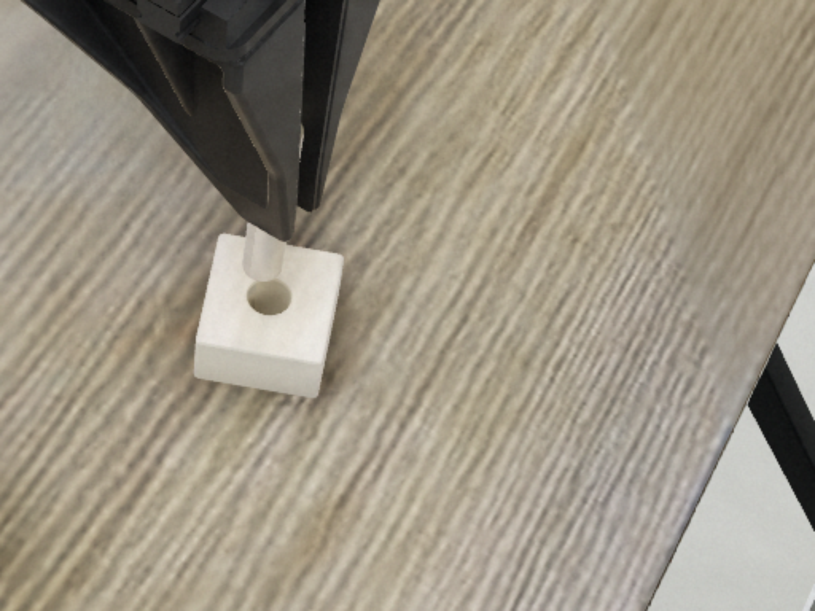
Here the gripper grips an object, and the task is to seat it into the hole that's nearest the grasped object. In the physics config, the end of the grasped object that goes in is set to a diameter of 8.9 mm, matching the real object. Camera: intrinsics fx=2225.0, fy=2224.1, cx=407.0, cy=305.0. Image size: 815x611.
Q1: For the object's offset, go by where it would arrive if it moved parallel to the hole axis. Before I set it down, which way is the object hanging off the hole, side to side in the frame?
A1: Left

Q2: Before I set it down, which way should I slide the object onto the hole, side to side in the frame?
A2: Right

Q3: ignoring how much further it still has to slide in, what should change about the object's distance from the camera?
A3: make it closer

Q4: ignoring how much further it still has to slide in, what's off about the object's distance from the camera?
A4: it's too far

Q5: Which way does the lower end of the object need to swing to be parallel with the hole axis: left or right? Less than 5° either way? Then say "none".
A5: none
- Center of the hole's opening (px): (269, 295)
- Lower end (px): (262, 266)
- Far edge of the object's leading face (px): (263, 250)
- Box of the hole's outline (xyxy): [247, 277, 291, 313]
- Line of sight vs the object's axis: 35°
